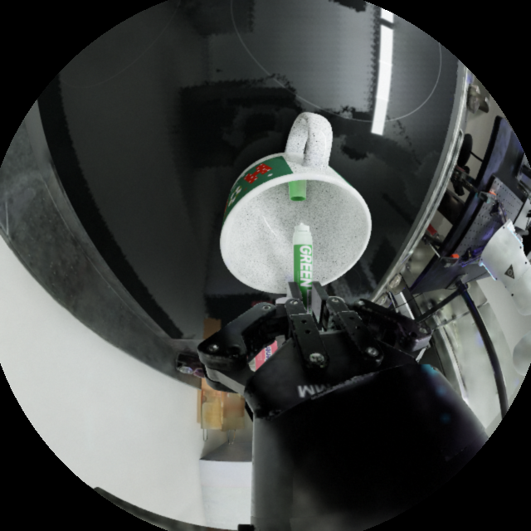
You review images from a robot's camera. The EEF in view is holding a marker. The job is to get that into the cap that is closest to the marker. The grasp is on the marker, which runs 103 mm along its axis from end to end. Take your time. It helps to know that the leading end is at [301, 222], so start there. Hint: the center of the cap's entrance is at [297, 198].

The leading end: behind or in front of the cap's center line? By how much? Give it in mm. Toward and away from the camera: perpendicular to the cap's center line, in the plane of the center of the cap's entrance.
Can't tell exactly from this view: somewhere between 6.0 mm in front and 7.0 mm behind. A closer look or another angle would help.
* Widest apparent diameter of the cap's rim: 15 px
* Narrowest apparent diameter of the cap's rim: 5 px
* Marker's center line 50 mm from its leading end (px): [302, 277]
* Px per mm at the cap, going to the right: 1.0
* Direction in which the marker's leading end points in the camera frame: [0.00, -1.00, 0.02]
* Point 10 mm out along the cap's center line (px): [297, 208]
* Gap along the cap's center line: 24.9 mm
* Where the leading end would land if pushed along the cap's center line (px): [301, 197]
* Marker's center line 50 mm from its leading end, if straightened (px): [301, 277]
